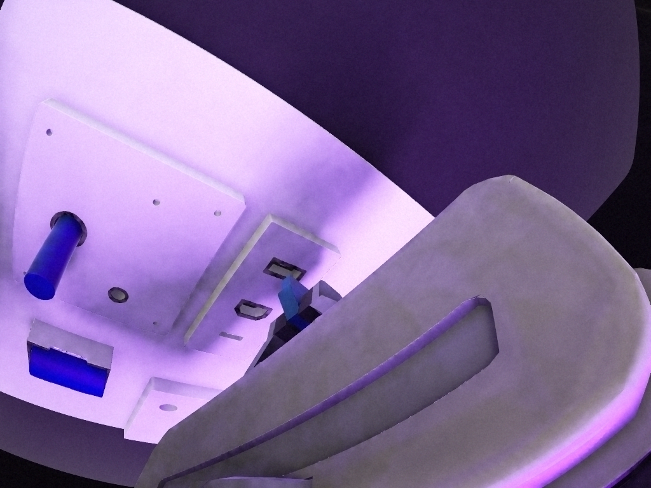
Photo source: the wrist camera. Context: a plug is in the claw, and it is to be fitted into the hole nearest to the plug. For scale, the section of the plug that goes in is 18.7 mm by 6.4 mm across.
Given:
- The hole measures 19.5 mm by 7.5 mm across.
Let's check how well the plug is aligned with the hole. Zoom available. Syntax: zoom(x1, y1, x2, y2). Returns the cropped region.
zoom(230, 240, 340, 350)
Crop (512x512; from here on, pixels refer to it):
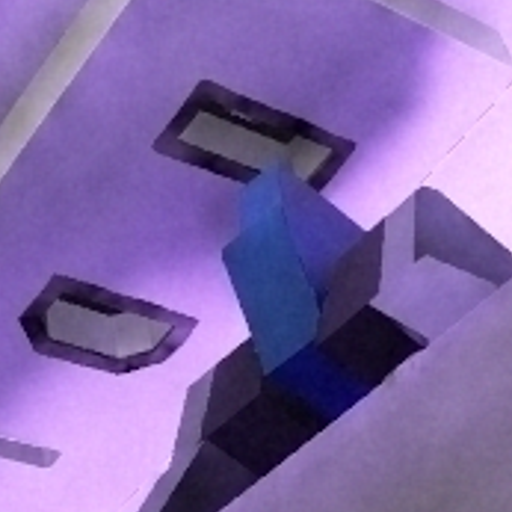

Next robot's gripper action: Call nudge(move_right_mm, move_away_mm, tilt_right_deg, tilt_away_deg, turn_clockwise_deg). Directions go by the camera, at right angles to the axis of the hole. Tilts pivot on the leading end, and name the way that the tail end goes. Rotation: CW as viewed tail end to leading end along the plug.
nudge(-3.9, -2.4, 8, 11, -11)

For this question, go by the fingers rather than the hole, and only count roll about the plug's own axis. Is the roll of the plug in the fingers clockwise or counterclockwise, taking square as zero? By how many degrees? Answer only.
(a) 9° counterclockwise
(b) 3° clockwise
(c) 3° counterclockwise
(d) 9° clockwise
b

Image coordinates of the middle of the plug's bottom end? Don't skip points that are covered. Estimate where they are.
(314, 220)

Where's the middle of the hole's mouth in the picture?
(257, 146)

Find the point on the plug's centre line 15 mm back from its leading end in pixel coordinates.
(322, 302)

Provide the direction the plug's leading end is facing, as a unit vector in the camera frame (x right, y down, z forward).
[-0.13, -0.48, 0.87]

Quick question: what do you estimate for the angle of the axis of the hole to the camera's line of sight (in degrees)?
44

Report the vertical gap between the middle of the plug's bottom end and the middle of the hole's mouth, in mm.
12.4

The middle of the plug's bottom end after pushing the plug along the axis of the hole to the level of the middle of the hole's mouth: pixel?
(291, 150)
